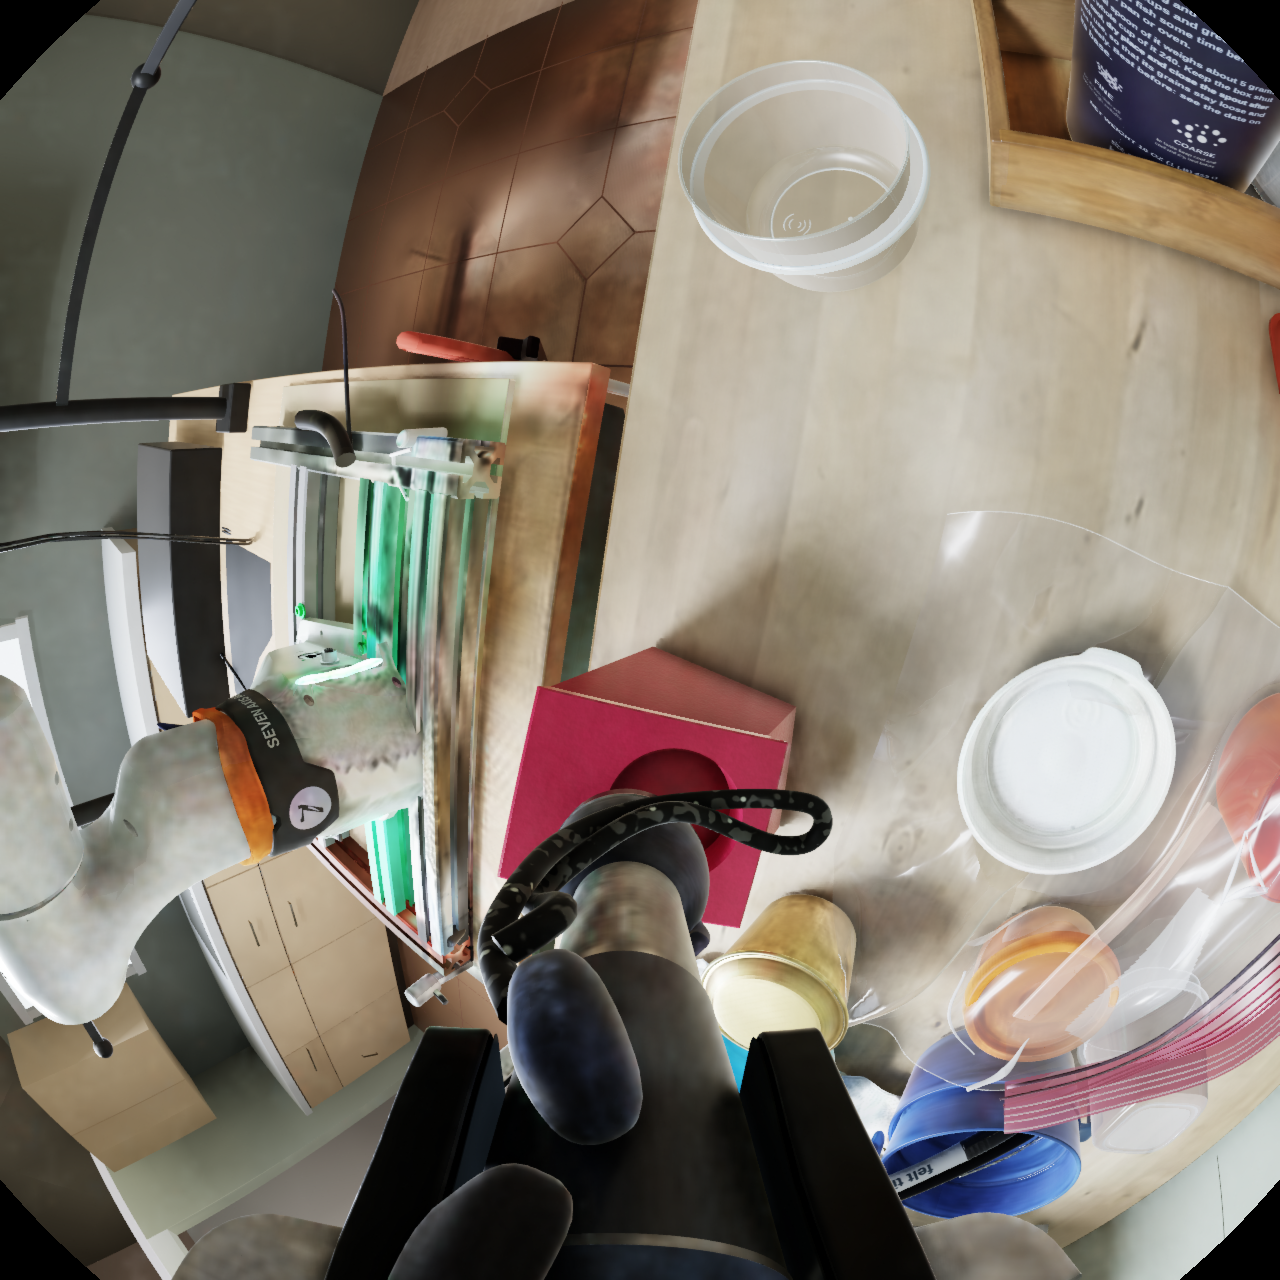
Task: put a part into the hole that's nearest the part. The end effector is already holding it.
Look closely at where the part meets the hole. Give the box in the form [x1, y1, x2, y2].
[360, 600, 1040, 1280]
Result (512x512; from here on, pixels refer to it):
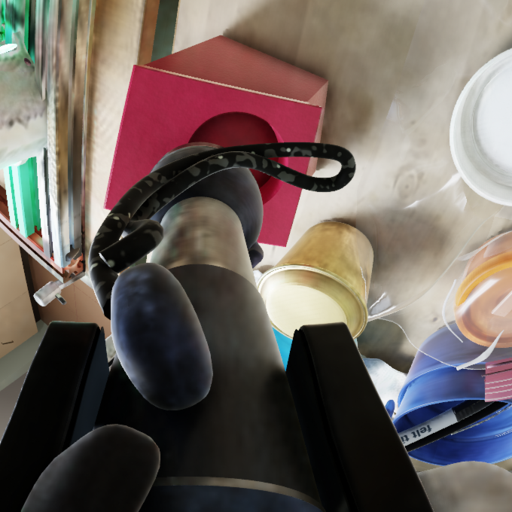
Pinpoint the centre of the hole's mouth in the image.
(236, 163)
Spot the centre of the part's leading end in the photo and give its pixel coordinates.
(201, 193)
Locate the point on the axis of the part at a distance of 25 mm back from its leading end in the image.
(201, 212)
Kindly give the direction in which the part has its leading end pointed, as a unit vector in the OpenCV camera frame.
[-0.02, 0.09, 1.00]
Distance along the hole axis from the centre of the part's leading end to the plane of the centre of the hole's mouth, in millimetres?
Can't tell exactly when looking along the axis: probably 13 to 34 mm. A side view would settle it.
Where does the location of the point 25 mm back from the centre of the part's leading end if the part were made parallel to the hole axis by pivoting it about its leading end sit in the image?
(200, 213)
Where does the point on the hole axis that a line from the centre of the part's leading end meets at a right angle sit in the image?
(240, 176)
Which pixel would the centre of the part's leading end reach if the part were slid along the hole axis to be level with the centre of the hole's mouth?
(201, 177)
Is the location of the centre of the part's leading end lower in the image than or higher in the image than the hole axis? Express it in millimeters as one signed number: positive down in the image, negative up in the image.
+6.7
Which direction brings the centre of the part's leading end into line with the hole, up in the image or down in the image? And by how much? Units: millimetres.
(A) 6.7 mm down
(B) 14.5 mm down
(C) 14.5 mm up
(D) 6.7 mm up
D
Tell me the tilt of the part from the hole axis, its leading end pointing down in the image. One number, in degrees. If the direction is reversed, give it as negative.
+0.5
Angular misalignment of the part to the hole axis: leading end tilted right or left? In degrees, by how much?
0.7° left
